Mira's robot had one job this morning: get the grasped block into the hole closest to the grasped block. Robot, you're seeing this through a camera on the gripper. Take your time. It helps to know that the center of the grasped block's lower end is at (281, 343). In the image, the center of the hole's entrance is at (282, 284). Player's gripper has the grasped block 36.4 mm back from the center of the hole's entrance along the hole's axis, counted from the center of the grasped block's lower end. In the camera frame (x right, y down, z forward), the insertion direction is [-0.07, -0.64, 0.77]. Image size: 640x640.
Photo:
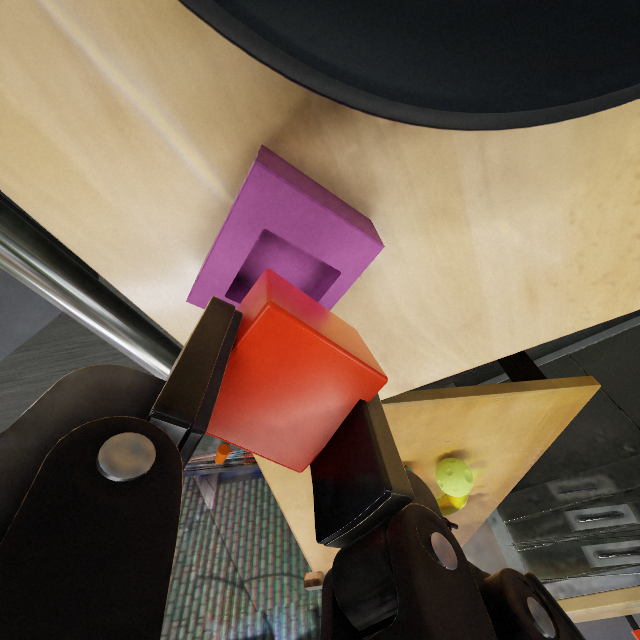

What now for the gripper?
Swing the grasped block's back end 4° to the left and 16° away from the viewer, pivoting on its leading end. Roll it 7° anticlockwise, as seen from its back end. Shift the grasped block 3.4 mm away from the viewer. Then slide it straight in.
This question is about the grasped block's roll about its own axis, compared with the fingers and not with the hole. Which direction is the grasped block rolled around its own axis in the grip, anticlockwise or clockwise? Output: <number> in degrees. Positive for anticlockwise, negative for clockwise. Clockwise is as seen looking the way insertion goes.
-6
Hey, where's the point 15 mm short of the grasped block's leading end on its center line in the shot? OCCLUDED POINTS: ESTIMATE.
(284, 371)
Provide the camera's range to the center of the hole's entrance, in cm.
12.1 cm
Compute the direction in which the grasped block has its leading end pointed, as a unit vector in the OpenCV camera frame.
[-0.17, -0.40, 0.90]
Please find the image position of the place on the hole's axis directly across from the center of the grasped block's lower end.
(279, 351)
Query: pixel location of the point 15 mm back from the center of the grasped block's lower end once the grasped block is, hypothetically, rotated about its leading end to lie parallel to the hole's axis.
(279, 383)
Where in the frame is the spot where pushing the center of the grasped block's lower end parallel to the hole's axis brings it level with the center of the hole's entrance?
(283, 277)
